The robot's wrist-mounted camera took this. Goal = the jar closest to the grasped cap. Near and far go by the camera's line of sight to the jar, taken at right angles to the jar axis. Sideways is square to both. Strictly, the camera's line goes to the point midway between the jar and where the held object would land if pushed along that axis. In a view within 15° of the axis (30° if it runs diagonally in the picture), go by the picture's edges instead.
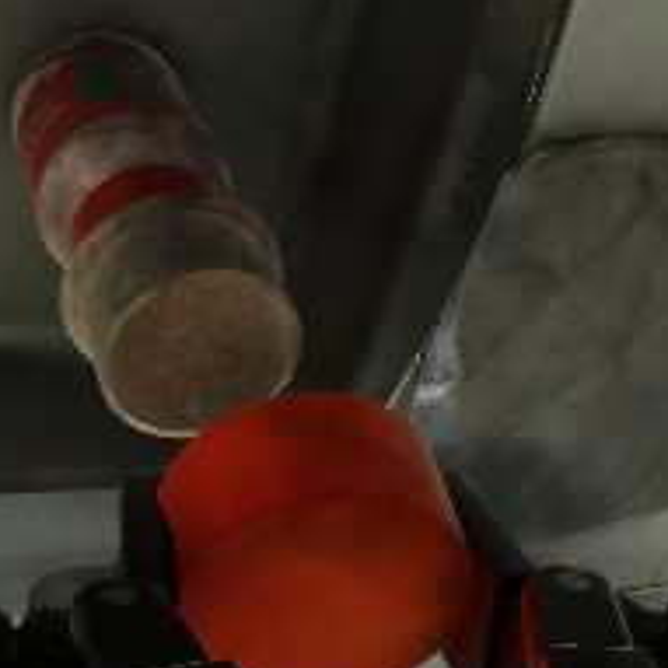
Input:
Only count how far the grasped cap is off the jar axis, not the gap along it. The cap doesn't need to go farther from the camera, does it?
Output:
Yes, it does.

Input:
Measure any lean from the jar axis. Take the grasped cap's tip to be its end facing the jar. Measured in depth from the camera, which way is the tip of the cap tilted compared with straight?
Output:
Away from the camera

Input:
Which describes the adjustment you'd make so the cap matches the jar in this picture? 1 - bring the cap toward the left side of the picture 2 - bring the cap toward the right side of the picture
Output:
1

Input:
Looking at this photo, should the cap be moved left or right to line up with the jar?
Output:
It should be moved left.

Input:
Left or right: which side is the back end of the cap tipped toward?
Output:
Left
